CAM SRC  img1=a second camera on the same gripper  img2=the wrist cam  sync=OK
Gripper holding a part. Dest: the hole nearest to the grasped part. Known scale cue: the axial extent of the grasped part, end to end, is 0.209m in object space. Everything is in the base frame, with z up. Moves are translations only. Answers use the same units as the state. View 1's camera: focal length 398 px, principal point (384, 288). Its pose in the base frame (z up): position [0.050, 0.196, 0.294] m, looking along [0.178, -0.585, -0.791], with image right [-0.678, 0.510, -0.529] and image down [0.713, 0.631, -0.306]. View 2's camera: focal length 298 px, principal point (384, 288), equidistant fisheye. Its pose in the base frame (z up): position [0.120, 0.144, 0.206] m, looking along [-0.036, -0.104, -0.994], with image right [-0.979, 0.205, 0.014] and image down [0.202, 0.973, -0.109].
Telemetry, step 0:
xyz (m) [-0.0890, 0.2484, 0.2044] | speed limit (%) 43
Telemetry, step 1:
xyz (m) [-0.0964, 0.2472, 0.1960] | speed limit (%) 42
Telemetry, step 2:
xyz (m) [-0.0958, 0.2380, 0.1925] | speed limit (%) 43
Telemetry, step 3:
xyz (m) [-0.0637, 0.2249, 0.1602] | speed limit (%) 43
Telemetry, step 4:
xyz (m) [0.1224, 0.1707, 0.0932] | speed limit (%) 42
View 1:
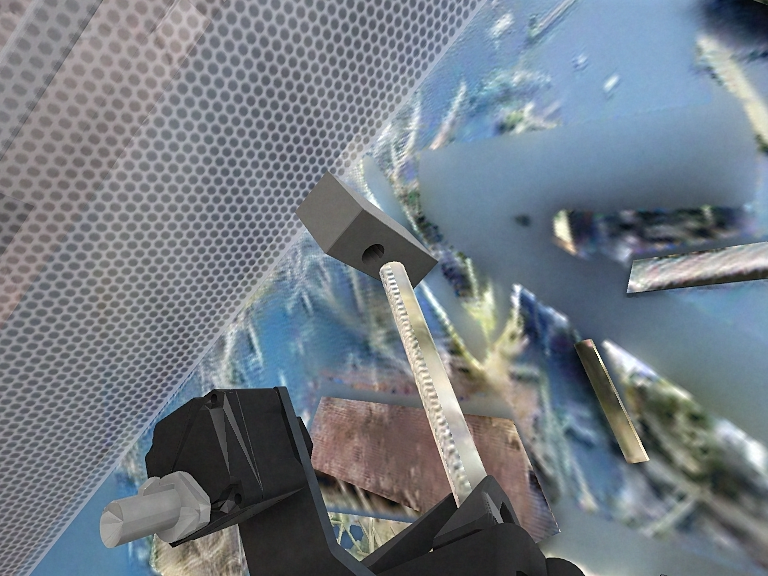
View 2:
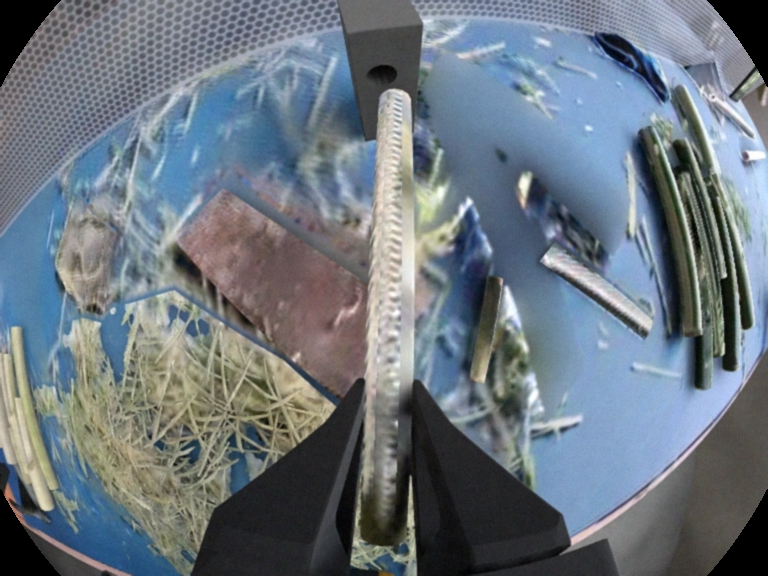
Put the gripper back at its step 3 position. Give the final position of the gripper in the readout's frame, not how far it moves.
[-0.0637, 0.2249, 0.1602]
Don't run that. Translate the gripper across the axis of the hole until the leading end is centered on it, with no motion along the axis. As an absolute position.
[0.1253, 0.1707, 0.0924]
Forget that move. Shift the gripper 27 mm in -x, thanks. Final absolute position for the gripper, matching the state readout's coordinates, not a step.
[0.0954, 0.1707, 0.0932]
